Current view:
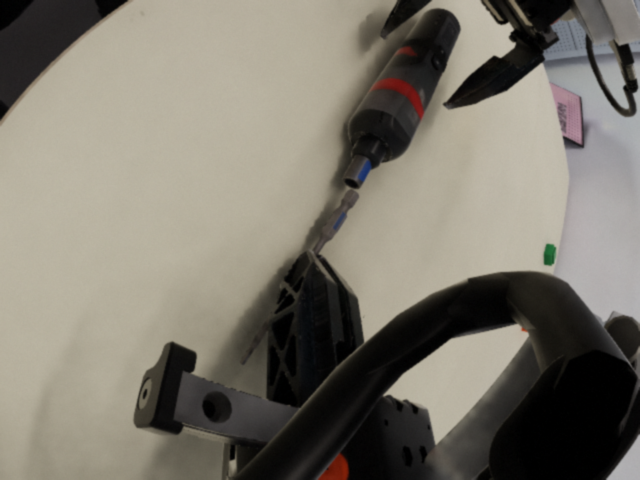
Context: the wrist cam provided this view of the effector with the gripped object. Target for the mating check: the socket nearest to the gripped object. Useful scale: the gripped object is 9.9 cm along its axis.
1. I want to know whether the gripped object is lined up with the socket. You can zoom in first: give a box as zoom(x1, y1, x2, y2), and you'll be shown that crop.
zoom(290, 150, 390, 250)
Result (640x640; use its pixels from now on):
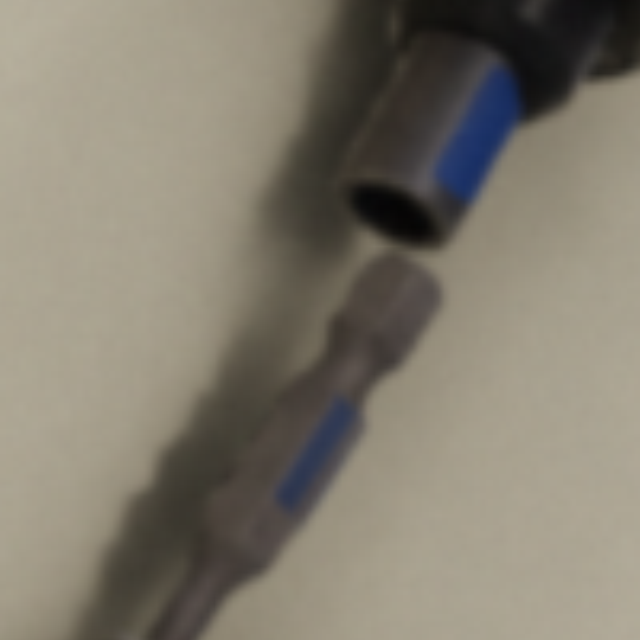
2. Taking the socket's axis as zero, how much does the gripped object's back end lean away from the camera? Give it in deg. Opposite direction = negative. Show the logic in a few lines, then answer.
If it were straight, the gripped object would be seen about 65° from end-on
It's seen about 71° from end-on
Its back end leans 71 - 65 = 6° away from the camera, so its leading end points towards the camera
Final answer: +6
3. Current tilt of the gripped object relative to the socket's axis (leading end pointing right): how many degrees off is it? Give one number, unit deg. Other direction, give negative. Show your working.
Leading end at (412, 272)
30 mm back along its center line: (198, 597)
If it were straight, that would be at (227, 606)
The difference has a component of 29.0 px left
At about 13.78 px/mm, that's 29.0 / 13.78 = 2.1 mm
Its back end leans asin(2.1 / 30) = 4° that way, so its leading end points right
Final answer: +4
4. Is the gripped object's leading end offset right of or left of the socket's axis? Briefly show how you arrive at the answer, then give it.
Leading end at (412, 272), socket at (391, 213)
Gap along the axis ≈ 3.7 mm
Pushed straight in, it lands at (433, 233)
Its miss has a component of 46.1 px right
Scale that way ≈ 12.93 px/mm
Offset = 46.1 / 12.93 = 3.6 mm
Final answer: right
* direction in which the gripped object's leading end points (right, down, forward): [0.54, -0.83, 0.14]
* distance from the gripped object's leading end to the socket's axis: 3.6 mm
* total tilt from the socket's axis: 7 deg
